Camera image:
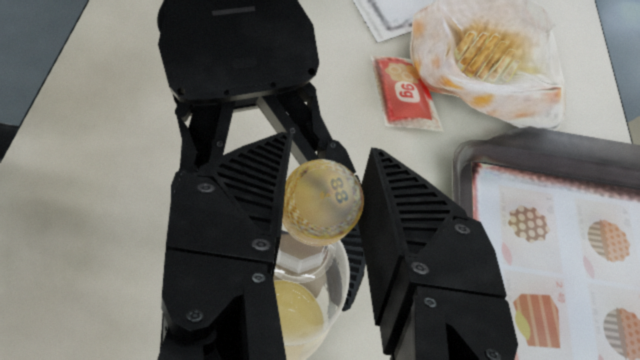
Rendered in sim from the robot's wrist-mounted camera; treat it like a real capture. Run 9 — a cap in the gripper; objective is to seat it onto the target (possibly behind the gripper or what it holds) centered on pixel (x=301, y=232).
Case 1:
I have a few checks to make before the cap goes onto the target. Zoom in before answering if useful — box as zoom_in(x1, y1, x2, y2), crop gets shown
zoom_in(230, 130, 400, 300)
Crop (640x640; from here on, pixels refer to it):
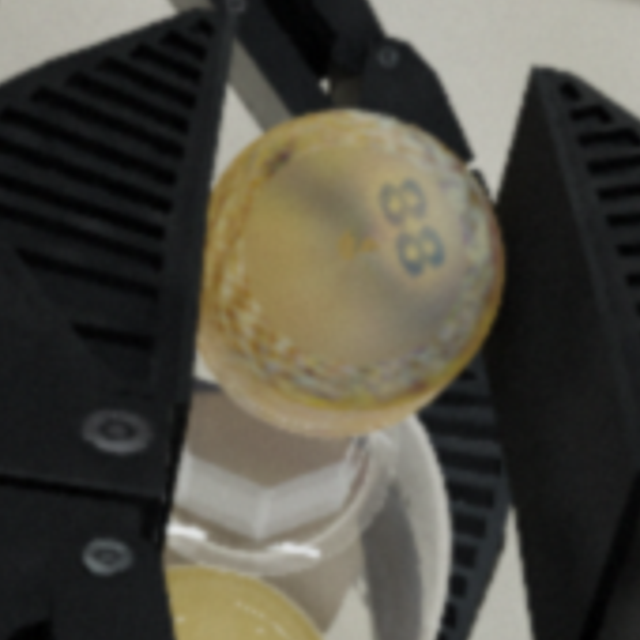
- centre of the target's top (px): (269, 386)
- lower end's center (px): (329, 292)
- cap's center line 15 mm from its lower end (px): (352, 257)
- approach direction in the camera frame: [-0.11, 0.48, 0.87]
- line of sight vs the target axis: 23 deg
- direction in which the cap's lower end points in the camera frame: [-0.15, 0.28, 0.95]
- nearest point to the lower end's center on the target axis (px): (273, 365)
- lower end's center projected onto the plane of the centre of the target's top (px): (324, 314)
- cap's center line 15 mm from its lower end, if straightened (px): (346, 226)
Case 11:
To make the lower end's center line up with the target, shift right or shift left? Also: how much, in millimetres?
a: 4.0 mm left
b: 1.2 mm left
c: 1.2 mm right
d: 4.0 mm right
a
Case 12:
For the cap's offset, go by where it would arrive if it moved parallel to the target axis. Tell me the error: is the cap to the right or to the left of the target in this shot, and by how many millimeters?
To the right, 4.0 millimeters
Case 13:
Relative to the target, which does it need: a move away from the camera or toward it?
toward
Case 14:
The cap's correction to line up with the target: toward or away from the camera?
Toward
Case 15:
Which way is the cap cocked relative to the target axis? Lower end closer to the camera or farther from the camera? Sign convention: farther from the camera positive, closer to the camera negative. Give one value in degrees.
11
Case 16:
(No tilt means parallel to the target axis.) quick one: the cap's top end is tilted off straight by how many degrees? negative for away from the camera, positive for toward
+11°
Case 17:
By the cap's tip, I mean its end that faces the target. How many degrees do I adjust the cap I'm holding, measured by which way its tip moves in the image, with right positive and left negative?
5°
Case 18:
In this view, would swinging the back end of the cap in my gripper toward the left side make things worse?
No
